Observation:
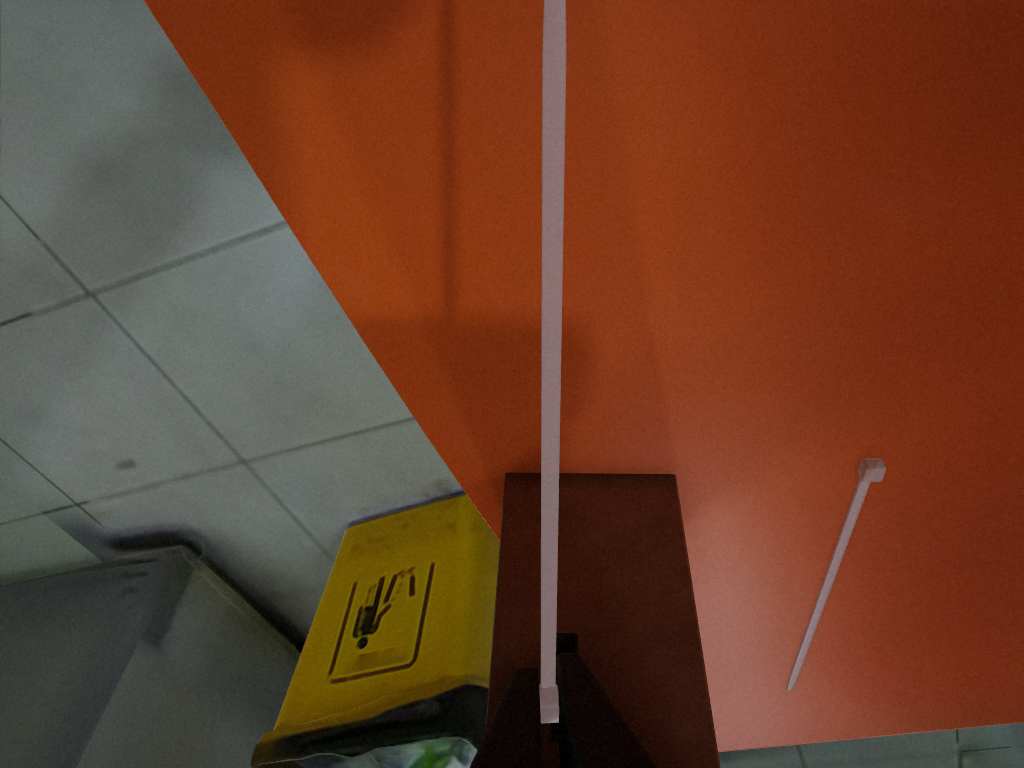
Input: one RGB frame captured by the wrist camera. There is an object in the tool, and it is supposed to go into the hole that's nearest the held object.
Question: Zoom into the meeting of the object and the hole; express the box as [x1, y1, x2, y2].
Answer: [440, 488, 720, 768]
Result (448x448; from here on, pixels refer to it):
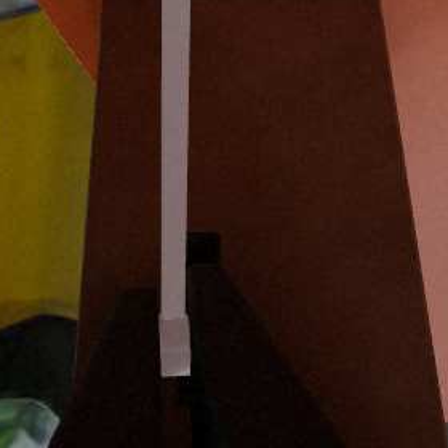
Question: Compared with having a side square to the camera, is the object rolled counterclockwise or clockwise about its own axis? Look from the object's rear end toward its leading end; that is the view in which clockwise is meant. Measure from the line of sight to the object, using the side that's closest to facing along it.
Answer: counterclockwise
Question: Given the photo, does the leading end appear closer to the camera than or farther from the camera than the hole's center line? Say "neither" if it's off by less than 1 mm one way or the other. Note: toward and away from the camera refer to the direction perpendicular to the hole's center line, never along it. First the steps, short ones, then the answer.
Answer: Leading end at (173, 365), hole at (197, 386)
Gap along the axis ≈ 11.3 mm
Pushed straight in, it lands at (174, 417)
Its miss has a component of 31.7 px closer to the camera
Scale that way ≈ 10.42 px/mm
Offset = 31.7 / 10.42 = 3.0 mm
Answer: closer
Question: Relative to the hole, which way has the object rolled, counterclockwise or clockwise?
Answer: counterclockwise
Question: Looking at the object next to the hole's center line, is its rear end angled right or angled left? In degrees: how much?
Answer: 1 degree right
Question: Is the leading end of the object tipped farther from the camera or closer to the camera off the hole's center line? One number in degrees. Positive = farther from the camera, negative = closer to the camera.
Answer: -12
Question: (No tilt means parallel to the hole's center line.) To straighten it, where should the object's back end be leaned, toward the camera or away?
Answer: It should be leaned toward the camera.
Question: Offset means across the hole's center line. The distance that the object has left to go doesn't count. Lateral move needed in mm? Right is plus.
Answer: 2.3 mm
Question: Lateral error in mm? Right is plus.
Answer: -2.3 mm
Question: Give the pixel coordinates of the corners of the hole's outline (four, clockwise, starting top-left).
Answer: (172, 365), (222, 366), (223, 408), (171, 406)
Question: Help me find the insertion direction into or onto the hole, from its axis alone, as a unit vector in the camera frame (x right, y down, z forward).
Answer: [0.04, 0.75, 0.66]
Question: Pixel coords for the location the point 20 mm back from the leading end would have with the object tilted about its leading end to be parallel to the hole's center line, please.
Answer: (170, 251)
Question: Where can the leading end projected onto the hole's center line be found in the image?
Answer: (197, 332)
